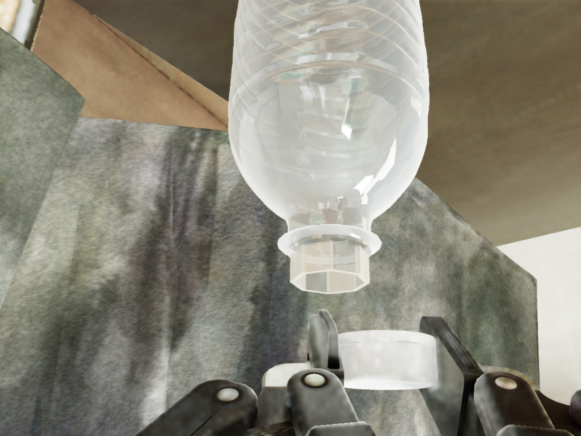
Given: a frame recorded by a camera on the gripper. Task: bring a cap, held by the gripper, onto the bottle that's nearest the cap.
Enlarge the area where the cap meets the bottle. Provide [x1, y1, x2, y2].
[231, 86, 581, 436]
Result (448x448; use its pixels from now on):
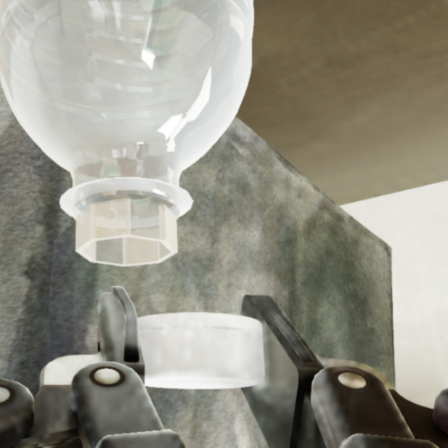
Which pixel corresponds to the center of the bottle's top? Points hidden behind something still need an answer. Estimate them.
[126, 251]
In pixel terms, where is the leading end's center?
[192, 324]
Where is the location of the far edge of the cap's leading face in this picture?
[190, 334]
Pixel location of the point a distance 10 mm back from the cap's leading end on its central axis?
[194, 372]
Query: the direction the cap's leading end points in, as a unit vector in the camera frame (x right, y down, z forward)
[0.02, -0.93, 0.37]
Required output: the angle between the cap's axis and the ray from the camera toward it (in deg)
80°
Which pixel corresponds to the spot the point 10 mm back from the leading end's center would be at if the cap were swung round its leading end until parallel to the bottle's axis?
[195, 372]
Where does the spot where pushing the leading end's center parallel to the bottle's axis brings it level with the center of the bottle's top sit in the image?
[189, 246]
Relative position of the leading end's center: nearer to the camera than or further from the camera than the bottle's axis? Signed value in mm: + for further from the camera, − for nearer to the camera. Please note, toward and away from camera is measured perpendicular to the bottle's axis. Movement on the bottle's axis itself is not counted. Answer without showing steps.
-2.9
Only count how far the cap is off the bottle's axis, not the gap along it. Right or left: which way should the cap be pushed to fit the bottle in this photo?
It should be pushed to the left.
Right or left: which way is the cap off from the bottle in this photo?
It's off to the right.
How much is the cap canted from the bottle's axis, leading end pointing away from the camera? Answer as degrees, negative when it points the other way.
-3
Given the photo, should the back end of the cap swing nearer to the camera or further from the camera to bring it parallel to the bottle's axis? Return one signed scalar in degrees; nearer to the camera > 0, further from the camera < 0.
+3
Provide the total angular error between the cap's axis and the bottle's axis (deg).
3°
